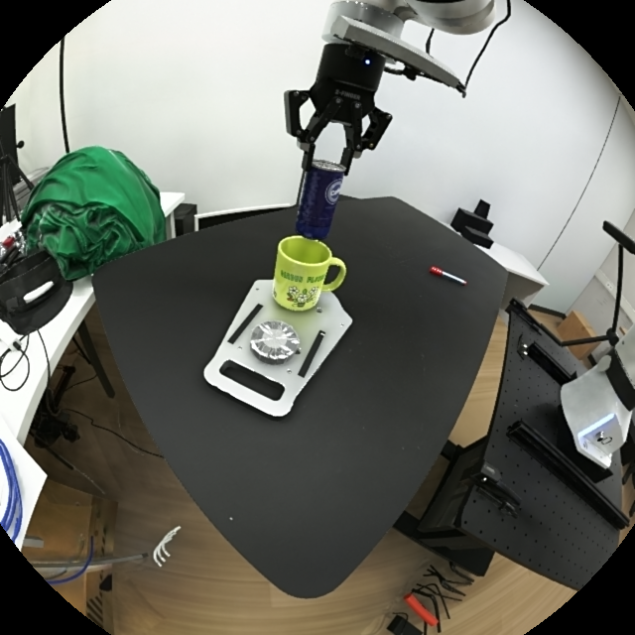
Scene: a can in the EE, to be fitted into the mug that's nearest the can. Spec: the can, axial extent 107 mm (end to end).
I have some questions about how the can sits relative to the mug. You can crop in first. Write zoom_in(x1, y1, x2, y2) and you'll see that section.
zoom_in(200, 150, 370, 320)
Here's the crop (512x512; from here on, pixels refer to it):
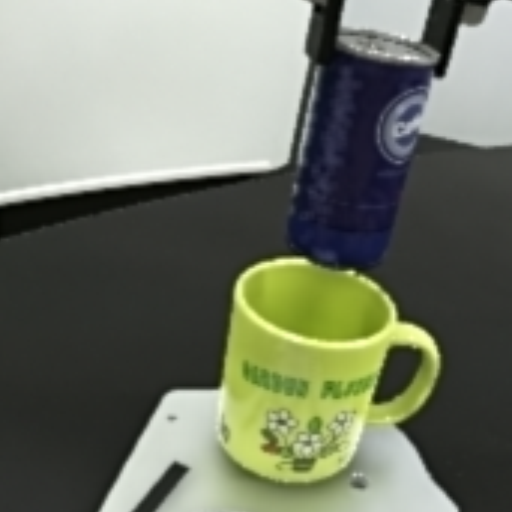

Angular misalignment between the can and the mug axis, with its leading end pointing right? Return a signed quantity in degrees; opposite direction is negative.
1

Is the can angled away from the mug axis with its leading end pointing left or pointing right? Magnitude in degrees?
1 deg right

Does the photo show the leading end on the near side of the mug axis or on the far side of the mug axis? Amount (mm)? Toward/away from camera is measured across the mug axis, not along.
Hard to tell from this view: probably between 10 mm to the near side and 4 mm to the far side. I'd look again from closer, or from another side.

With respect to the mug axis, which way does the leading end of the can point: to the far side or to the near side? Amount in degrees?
1 deg to the far side

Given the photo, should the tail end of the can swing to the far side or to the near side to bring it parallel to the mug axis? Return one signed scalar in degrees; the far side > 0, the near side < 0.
1

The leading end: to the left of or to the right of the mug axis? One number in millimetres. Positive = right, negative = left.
3

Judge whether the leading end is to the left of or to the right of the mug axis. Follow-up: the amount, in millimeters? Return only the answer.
3 mm right
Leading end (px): [335, 246]
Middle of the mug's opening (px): [317, 298]
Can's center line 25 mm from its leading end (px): [345, 202]
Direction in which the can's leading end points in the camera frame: [-0.20, 0.68, 0.70]
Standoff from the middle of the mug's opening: 33 mm
